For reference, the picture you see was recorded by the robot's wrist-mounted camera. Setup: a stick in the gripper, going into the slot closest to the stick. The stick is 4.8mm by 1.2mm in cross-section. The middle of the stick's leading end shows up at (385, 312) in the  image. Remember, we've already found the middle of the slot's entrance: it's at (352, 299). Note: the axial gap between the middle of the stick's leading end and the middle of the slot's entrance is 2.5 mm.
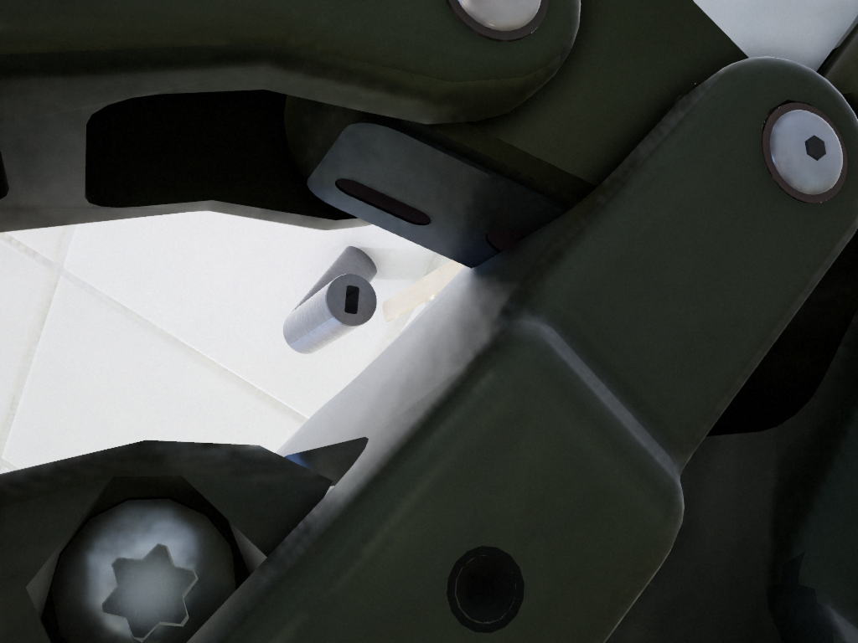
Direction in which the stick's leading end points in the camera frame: [-0.35, 0.17, 0.92]
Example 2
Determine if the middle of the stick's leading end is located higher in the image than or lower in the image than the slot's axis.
Lower
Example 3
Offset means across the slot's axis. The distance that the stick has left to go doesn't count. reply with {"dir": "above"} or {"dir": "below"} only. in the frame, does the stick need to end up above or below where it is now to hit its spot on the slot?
{"dir": "above"}
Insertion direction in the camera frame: [-0.39, 0.20, 0.90]
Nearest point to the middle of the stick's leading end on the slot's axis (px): (355, 297)
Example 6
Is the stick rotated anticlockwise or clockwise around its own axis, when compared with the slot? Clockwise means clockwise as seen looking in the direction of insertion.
Anticlockwise
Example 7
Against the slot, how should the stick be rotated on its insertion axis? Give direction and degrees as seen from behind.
Clockwise 13°
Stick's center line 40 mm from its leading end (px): (448, 275)
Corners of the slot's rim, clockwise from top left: (346, 284), (359, 287), (357, 314), (344, 312)
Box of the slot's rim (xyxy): [344, 284, 359, 314]
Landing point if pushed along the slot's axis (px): (381, 314)
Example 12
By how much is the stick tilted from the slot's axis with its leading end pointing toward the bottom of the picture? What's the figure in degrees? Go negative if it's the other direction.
-2
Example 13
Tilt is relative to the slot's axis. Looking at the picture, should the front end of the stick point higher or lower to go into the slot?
lower
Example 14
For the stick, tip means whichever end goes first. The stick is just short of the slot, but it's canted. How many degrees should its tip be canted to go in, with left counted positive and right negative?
+3°
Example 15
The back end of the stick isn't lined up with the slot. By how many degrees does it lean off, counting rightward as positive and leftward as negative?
-3°
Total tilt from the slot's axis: 3 degrees
